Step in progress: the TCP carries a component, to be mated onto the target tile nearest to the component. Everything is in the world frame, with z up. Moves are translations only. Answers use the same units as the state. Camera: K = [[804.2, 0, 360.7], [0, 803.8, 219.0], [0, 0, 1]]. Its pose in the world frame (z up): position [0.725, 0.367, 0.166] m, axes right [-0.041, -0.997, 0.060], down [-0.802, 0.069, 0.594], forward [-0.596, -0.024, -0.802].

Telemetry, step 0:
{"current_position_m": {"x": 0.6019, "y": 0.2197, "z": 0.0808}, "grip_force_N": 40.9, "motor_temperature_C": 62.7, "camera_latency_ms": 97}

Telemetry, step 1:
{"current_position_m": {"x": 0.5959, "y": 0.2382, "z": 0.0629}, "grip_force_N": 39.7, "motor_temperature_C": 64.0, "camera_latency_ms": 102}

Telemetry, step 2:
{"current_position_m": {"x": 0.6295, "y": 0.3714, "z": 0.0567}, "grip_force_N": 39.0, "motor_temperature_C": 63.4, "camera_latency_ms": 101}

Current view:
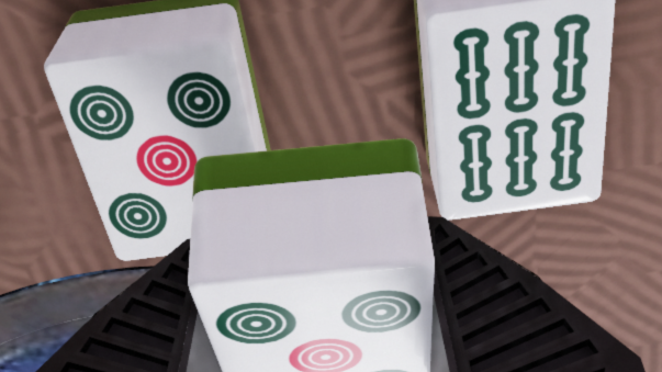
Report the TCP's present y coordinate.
0.3714 m
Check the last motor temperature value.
63.4 C
